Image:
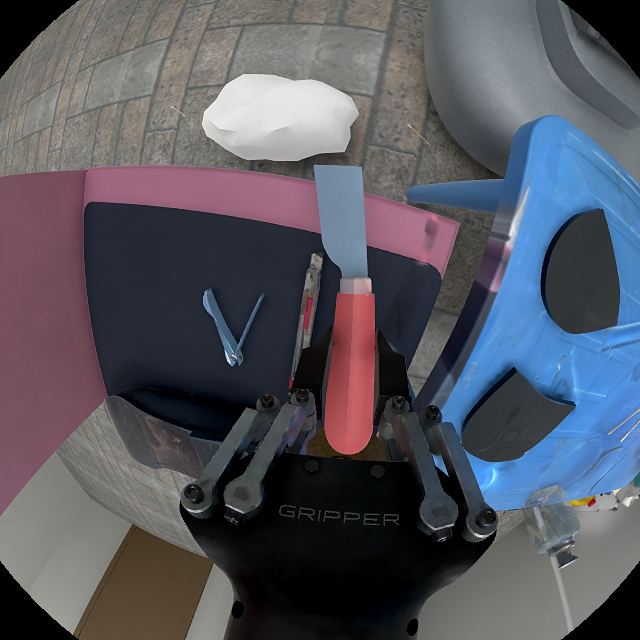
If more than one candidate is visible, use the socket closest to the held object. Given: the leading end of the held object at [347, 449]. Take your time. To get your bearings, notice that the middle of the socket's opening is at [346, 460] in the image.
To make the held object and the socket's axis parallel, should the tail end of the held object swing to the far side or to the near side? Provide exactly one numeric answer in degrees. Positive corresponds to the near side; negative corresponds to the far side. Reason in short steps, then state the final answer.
Leading end at [347, 449]
50 mm back along its center line: [350, 383]
If it were straight, that would be at [362, 393]
The difference has a component of 8.8 px to the far side
At about 1.02 px/mm, that's 8.8 / 1.02 = 8.6 mm
Its tail end leans asin(8.6 / 50) = 10° that way, so its leading end points to the near side
So: 10
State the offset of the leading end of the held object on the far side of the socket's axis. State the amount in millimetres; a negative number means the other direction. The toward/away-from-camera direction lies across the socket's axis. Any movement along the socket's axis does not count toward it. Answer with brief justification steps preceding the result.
Leading end at [347, 449], socket at [346, 460]
Gap along the axis ≈ 15.2 mm
Pushed straight in, it lands at [343, 462]
Its miss has a component of 2.8 px to the near side
Scale that way ≈ 1.06 px/mm
Offset = 2.8 / 1.06 = 2.6 mm
So: -2.6
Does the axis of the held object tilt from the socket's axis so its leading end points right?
yes
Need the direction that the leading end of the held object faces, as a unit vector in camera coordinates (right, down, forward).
[0.01, 0.98, 0.20]
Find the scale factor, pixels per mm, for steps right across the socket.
1.4
